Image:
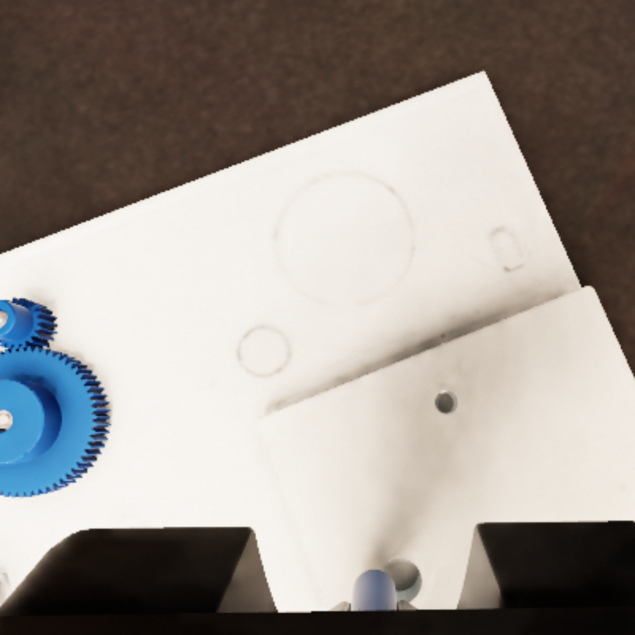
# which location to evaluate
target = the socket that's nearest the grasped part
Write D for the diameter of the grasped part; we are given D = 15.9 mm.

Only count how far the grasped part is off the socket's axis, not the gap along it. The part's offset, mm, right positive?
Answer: -10.0 mm
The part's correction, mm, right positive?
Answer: 10.0 mm
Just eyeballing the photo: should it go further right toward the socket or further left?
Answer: It should go further right.
